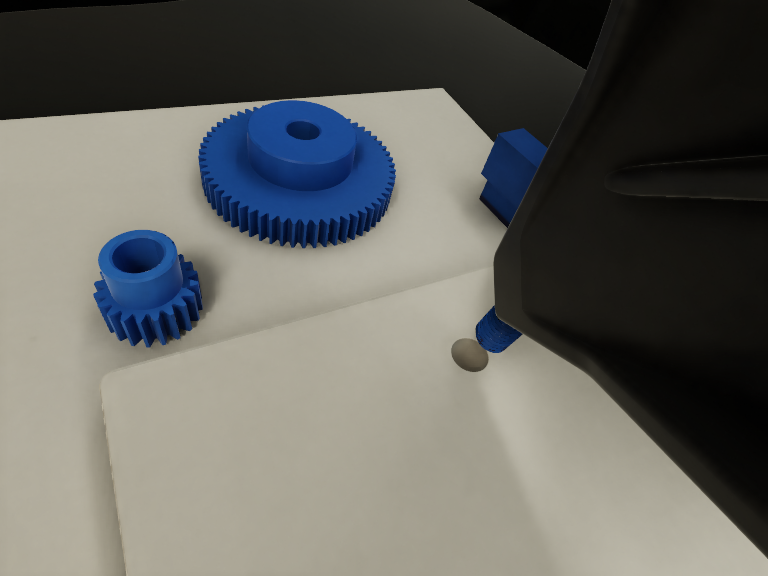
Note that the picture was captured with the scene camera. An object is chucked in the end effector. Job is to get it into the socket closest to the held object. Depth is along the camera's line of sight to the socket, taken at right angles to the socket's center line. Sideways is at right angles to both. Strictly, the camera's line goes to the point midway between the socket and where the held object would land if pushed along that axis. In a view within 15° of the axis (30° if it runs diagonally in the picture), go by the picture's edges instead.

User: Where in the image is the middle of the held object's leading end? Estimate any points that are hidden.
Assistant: (491, 335)
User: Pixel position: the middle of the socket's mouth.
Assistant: (470, 354)
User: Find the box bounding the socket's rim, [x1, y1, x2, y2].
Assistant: [451, 338, 488, 371]
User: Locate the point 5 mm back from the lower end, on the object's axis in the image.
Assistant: (501, 326)
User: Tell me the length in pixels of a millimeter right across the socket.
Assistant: 4.3
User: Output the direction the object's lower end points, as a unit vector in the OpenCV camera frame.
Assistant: [-0.21, 0.48, 0.85]
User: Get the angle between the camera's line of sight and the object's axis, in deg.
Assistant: 34.4
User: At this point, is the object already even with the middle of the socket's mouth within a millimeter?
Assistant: no
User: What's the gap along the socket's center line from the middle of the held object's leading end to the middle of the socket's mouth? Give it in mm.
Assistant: 8 mm
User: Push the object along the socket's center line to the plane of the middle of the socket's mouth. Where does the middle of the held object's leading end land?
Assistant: (478, 355)
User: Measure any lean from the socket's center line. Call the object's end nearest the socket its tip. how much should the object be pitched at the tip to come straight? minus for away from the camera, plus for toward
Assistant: +6.9°
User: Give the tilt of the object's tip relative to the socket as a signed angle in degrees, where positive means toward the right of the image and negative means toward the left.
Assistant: -6.4°
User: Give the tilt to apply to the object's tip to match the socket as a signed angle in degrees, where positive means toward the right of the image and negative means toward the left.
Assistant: +6.4°
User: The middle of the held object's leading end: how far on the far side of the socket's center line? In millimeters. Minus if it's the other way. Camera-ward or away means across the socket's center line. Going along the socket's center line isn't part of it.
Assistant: 1
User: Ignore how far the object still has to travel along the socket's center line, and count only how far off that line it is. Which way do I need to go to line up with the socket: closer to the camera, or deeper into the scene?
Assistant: Closer to the camera.
